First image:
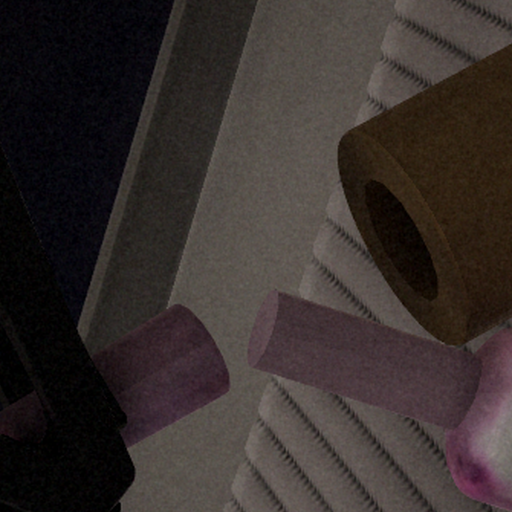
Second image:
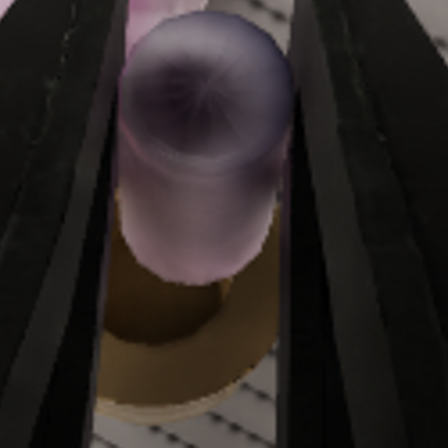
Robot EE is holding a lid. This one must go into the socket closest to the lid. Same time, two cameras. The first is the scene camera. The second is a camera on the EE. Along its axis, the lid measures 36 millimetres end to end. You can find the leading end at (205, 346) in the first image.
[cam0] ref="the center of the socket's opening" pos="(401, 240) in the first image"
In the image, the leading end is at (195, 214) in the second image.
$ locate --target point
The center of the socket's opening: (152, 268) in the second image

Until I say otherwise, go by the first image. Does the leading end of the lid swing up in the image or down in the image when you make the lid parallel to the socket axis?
down

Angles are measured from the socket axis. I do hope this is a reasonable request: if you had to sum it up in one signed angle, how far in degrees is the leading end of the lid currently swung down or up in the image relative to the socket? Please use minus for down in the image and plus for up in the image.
+2°

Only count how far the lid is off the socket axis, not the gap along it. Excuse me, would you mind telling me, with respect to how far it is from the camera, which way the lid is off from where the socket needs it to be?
Too far from the camera

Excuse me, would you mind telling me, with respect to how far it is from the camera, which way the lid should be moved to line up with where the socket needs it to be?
Nearer the camera

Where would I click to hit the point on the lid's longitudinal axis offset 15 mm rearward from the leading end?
(120, 396)

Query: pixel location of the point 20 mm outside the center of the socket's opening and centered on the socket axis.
(289, 301)

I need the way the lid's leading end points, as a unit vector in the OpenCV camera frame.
[0.82, -0.48, 0.32]

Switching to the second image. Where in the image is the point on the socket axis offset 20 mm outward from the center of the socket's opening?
(153, 234)

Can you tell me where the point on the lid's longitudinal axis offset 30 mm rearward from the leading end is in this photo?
(204, 114)

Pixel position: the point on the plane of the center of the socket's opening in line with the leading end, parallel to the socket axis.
(184, 275)

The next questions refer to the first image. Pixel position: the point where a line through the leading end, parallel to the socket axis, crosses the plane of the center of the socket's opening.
(393, 243)
